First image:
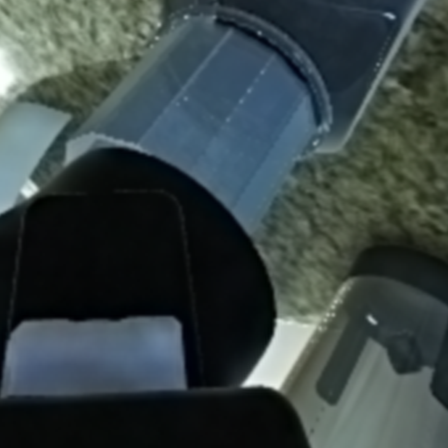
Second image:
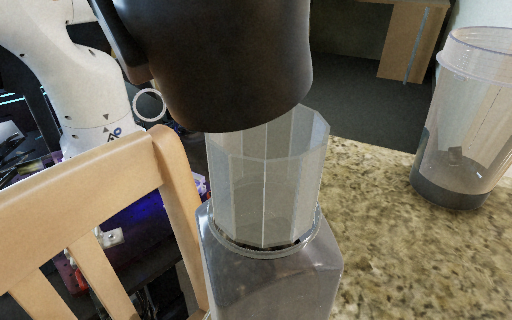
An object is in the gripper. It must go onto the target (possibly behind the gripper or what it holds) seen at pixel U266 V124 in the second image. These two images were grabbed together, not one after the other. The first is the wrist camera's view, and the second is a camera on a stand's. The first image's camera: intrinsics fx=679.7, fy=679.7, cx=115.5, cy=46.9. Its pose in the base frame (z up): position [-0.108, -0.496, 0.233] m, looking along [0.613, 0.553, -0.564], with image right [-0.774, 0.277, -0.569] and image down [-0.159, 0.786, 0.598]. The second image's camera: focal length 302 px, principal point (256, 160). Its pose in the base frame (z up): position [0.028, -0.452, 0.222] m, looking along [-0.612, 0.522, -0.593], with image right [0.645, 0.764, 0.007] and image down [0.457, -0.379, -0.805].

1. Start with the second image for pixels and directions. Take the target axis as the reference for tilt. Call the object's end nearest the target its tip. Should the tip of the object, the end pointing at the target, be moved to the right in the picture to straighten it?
No

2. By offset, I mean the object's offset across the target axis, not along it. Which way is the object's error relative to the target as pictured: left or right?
Left

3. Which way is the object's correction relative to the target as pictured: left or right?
Right

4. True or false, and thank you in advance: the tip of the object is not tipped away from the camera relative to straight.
False

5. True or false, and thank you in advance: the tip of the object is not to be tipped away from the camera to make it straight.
True

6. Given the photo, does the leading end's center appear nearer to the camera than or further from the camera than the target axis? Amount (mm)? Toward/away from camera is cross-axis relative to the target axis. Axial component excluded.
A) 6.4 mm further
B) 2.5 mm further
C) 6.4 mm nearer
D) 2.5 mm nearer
A
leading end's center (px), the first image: (155, 261)
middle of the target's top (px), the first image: (144, 209)
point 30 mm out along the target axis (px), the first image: (50, 336)
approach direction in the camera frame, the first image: [0.57, -0.60, 0.56]
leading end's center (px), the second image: (238, 85)
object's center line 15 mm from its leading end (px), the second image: (226, 39)
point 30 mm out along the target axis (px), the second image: (269, 24)
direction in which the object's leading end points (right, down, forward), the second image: [0.20, 0.70, 0.68]
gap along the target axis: 10.6 mm
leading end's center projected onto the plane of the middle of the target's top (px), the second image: (239, 115)
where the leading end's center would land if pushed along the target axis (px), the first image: (185, 217)

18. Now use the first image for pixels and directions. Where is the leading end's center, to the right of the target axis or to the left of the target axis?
right

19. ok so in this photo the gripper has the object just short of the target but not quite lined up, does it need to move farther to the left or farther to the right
farther to the left
